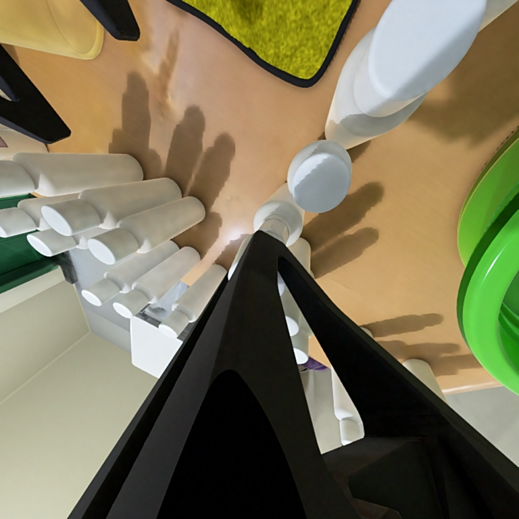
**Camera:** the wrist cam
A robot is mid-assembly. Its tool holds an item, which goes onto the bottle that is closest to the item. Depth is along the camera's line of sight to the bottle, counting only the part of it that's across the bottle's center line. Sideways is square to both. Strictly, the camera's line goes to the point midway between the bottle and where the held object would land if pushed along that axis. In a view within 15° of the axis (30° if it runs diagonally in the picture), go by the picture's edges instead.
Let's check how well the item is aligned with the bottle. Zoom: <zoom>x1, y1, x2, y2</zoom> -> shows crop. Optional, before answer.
<zoom>220, 190, 320, 290</zoom>
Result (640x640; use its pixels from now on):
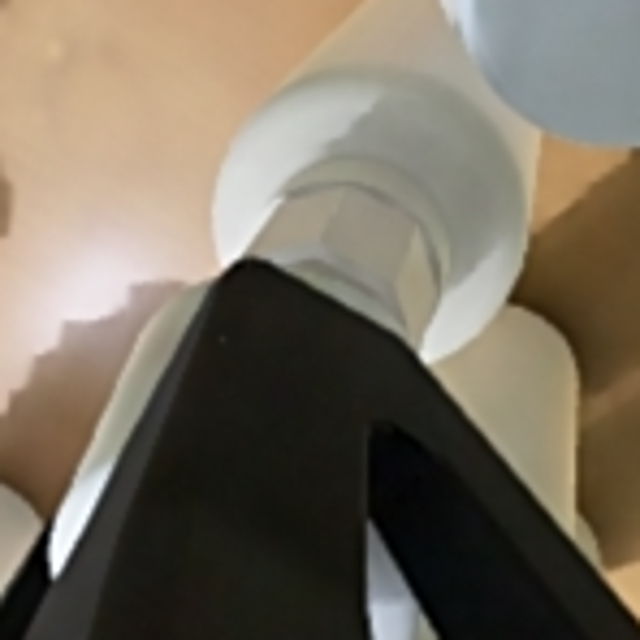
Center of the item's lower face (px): [278, 404]
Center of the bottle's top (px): [308, 343]
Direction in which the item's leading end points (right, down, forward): [0.16, -0.59, 0.79]
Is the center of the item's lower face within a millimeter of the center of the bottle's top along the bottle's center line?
No
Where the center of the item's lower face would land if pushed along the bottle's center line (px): [311, 338]
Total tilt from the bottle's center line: 7 degrees
